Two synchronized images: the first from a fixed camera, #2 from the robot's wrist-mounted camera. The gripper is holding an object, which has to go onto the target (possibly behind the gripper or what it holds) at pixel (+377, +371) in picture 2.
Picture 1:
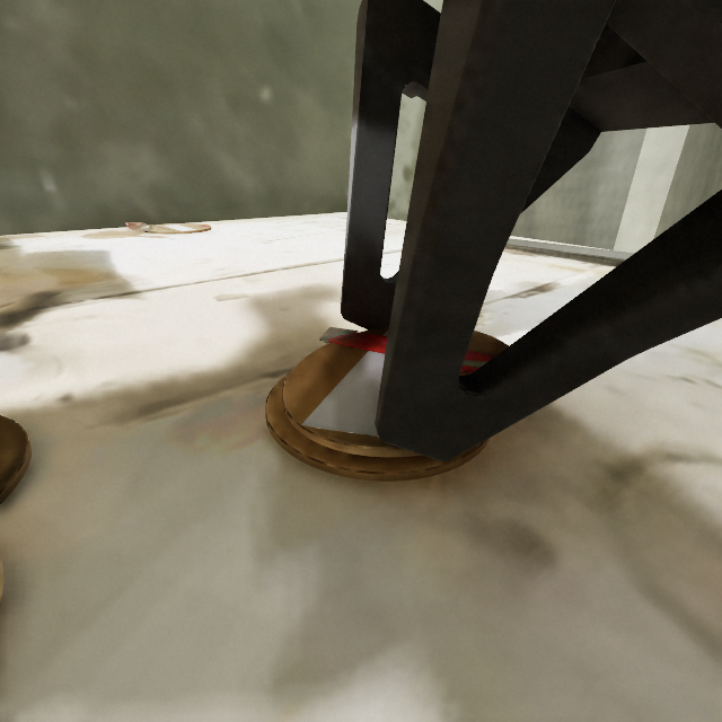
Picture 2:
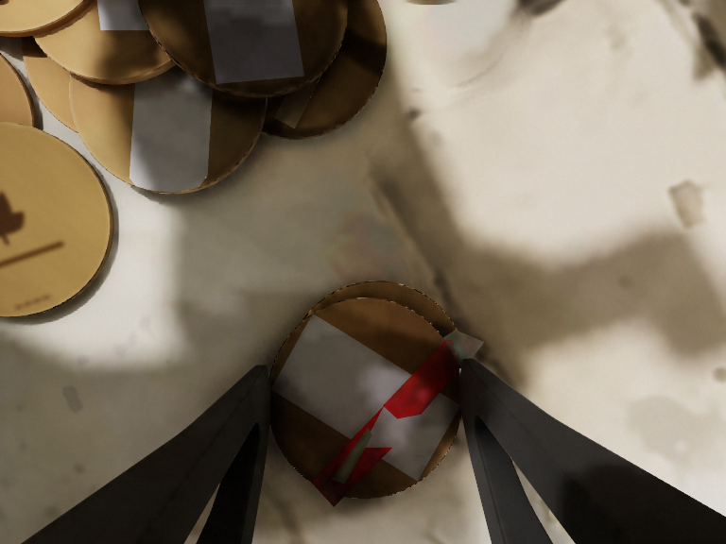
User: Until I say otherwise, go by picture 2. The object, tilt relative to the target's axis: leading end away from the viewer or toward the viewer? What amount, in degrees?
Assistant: Away, 9°
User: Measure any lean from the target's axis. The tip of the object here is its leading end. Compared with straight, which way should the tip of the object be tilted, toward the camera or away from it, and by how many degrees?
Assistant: Toward the camera, 9°
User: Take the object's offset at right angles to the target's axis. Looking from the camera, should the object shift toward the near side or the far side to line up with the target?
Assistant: Near side
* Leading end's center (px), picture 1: (401,377)
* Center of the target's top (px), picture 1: (378,397)
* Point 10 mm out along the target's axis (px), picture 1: (380,361)
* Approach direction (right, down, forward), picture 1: [-0.02, 0.90, 0.43]
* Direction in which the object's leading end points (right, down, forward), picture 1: [0.13, 0.88, 0.45]
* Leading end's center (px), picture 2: (365,394)
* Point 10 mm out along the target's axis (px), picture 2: (379,382)
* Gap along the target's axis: 7.3 mm
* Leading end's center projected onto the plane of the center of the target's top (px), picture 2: (364,385)
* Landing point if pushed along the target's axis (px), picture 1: (399,404)
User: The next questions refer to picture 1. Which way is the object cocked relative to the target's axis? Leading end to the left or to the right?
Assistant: Right
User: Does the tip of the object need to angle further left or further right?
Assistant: Further left
